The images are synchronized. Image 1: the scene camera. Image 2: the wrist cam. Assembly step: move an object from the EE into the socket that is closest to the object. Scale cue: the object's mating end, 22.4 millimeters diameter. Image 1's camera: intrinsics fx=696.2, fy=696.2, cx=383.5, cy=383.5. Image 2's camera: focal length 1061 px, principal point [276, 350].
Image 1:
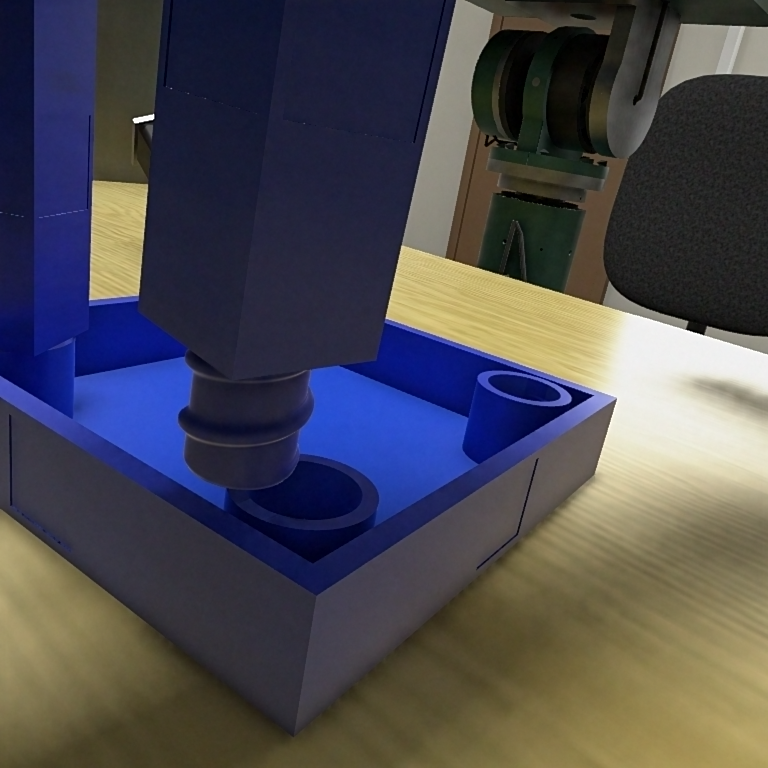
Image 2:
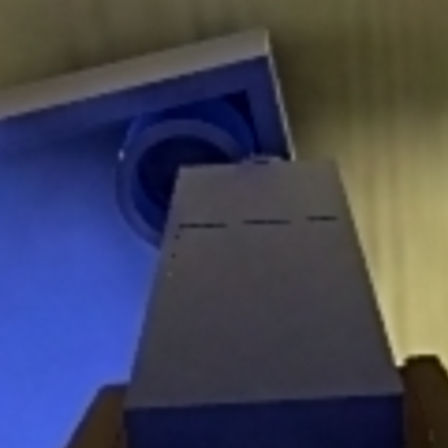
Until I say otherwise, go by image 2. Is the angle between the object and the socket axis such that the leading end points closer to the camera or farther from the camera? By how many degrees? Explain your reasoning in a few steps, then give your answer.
If it were straight, the object would be seen about 20° from end-on
It's seen about 16° from end-on
Its tail end leans 20 - 16 = 4° closer to the camera, so its leading end points farther from the camera
So: 4 degrees farther

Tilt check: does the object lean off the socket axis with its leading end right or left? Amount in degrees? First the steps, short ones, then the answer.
Leading end at [260, 200]
50 mm back along its center line: [262, 282]
If it were straight, that would be at [264, 298]
The difference has a component of 2.7 px left
At about 5.78 px/mm, that's 2.7 / 5.78 = 0.5 mm
Its tail end leans asin(0.5 / 50) = 1° that way, so its leading end points right
So: 1 degree right

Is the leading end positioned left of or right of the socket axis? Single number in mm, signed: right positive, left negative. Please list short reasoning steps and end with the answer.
Leading end at [260, 200], socket at [185, 188]
Gap along the axis ≈ 9.7 mm
Pushed straight in, it lands at [259, 185]
Its miss has a component of 74.1 px right
Scale that way ≈ 4.49 px/mm
Offset = 74.1 / 4.49 = 16.5 mm
So: 16.5

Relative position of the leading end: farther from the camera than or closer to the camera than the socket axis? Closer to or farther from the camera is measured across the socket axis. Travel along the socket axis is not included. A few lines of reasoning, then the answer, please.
Image 2: leading end at [260, 200], socket at [185, 188]
Image 1: leading end at [239, 462], socket at [304, 488]
Let g be the gap along the axis, d the offset away from image 2's camera, and s the offset to the right in image 2
s ≈ 16.5 mm
In image 2 it looks -0.2 mm out along the axis: 0.33 g + 0.94 d - 0.1 s = -0.2
In image 1 it looks 3.2 mm out along the axis: 0.88 g + 0.39 d - 0.28 s = 3.2
Solving: g = 9.7 mm, d = -1.9 mm
So: closer

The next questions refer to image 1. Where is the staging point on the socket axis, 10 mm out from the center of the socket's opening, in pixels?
[310, 444]

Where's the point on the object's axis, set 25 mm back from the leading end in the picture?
[259, 336]

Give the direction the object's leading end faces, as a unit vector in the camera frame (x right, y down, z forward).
[-0.21, 0.91, 0.37]

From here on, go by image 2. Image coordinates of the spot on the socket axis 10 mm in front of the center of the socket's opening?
[183, 204]

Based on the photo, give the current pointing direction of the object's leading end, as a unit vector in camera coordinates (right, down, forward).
[-0.02, -0.41, 0.91]

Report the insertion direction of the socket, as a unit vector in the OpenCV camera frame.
[-0.03, -0.47, 0.88]

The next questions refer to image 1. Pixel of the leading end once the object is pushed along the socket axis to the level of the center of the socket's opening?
[234, 507]

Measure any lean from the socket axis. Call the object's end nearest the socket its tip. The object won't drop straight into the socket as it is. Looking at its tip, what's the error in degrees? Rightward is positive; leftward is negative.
-2°

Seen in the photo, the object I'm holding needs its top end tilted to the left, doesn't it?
Yes
